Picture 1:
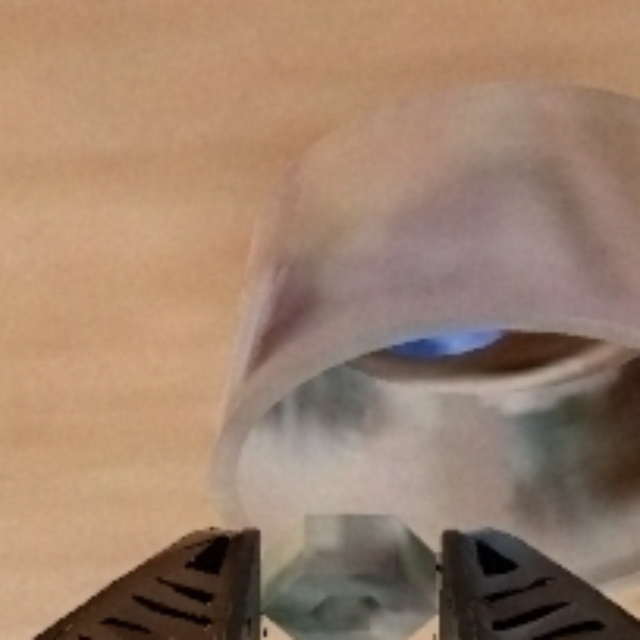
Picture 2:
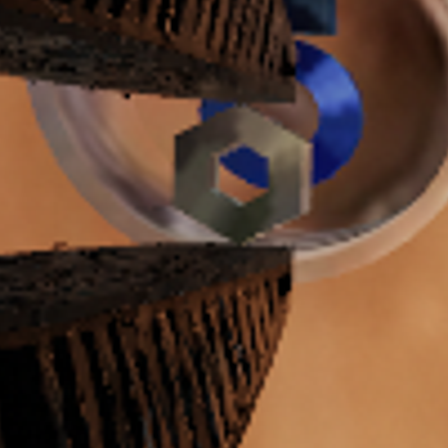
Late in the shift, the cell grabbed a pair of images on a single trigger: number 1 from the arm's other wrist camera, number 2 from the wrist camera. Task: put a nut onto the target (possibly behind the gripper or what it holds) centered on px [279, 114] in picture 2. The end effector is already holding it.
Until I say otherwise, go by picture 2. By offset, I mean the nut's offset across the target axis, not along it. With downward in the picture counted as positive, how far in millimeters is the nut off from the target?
+6 mm
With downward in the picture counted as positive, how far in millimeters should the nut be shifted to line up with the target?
-6 mm
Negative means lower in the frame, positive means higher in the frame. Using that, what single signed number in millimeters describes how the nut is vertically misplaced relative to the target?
-6 mm
